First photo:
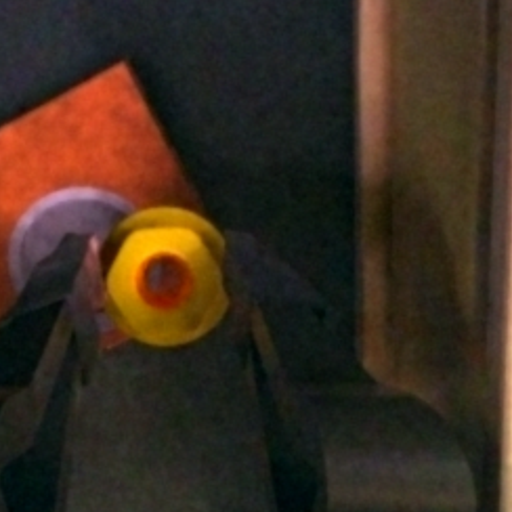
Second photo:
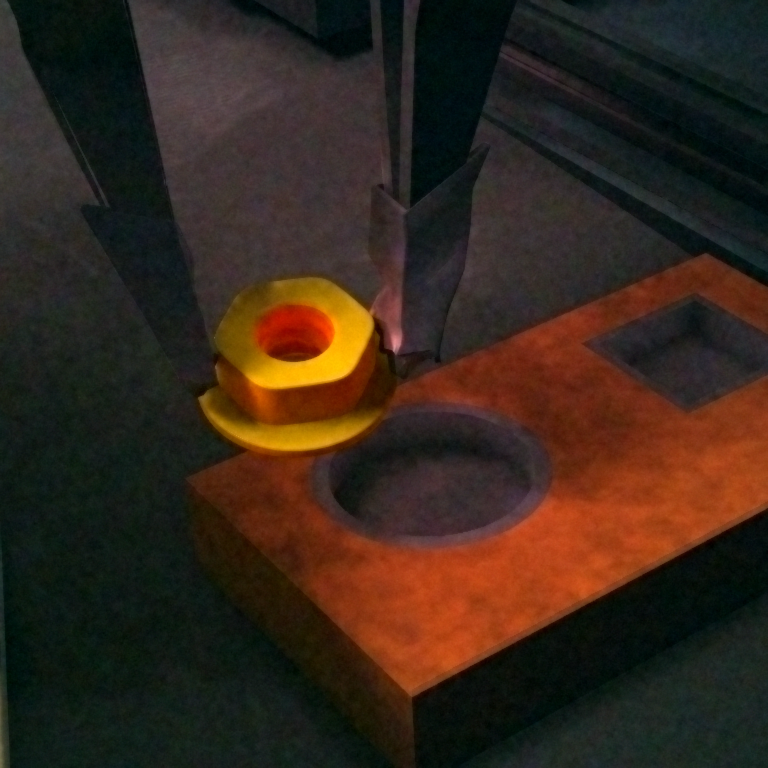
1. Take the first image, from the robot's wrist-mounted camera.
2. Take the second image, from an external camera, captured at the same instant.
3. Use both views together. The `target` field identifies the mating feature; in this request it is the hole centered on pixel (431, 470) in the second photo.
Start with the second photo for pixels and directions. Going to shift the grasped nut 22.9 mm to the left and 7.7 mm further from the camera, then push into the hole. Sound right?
Not yet. That move goes the wrong way. Tilt the grasped nut's tail end 2.1 degrees to the left and 13.5 degrees further from the camera, pivoting on its leading end. Move the grasped nut 22.9 mm to the right and 7.7 mm further from the camera. Then guide it straight in.

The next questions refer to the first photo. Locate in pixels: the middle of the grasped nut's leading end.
(164, 275)

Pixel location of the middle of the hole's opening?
(84, 262)

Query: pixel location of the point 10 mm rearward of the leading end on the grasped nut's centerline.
(164, 279)

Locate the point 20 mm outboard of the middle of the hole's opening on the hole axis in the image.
(75, 286)

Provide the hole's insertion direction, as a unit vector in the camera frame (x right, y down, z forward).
[0.08, -0.24, 0.97]

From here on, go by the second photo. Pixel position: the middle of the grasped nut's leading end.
(297, 383)

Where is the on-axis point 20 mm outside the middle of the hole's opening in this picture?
(427, 381)

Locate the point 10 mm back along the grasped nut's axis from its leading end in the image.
(295, 343)

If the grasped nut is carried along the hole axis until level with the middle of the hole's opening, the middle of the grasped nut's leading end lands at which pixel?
(308, 504)

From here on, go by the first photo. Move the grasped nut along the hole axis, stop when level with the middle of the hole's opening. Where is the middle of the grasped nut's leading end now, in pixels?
(165, 244)

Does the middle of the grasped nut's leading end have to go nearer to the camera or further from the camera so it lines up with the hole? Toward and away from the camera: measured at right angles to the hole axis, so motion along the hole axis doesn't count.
further

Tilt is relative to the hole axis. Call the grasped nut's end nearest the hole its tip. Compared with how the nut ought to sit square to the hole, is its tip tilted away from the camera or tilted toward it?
Away from the camera

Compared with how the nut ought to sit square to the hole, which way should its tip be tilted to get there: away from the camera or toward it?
Toward it
